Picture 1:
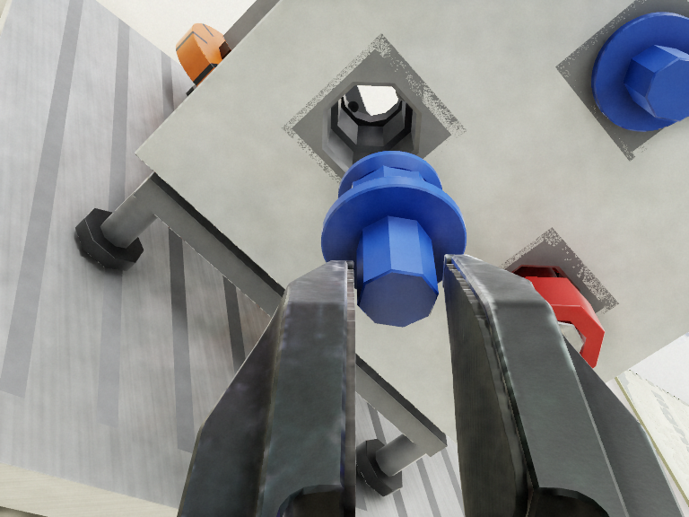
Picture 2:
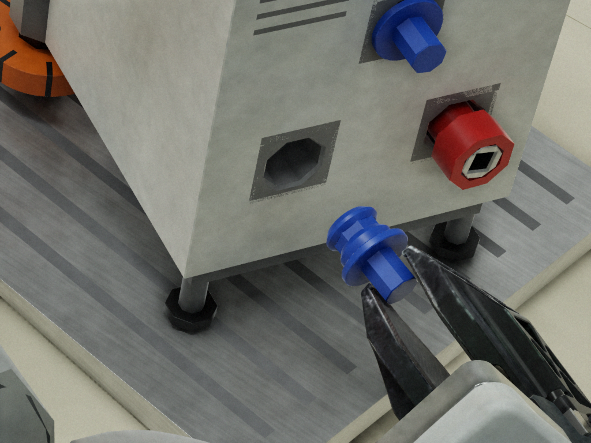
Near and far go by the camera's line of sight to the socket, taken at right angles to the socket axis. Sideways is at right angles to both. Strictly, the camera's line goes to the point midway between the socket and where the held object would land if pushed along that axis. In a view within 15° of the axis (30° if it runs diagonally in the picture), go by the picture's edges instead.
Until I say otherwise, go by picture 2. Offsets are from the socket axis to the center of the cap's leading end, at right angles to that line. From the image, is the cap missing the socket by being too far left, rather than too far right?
No
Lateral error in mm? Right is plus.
4 mm
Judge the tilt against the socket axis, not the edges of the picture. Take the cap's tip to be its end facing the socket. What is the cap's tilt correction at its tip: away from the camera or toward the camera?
The tip needs 12.3° away from the camera.
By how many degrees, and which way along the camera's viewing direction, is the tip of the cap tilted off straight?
12.3° toward the camera
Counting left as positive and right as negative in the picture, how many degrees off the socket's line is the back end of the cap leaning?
-5.2°
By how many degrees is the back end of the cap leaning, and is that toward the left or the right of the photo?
5.2°, toward the right.
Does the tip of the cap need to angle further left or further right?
Further right
